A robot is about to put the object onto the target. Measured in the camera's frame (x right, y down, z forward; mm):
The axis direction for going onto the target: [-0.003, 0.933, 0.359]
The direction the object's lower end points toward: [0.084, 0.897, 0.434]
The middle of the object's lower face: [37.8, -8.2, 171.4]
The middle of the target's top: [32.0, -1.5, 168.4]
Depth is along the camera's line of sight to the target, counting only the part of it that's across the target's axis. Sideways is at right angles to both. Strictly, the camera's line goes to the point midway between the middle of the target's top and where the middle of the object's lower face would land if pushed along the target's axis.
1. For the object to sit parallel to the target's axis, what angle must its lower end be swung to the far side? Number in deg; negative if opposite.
-6
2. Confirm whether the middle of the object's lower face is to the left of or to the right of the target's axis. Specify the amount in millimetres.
Right, 4 mm
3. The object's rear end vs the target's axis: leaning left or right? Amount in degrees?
Left, 4 deg
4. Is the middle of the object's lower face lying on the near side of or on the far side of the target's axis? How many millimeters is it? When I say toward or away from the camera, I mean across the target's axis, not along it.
Far side, 6 mm
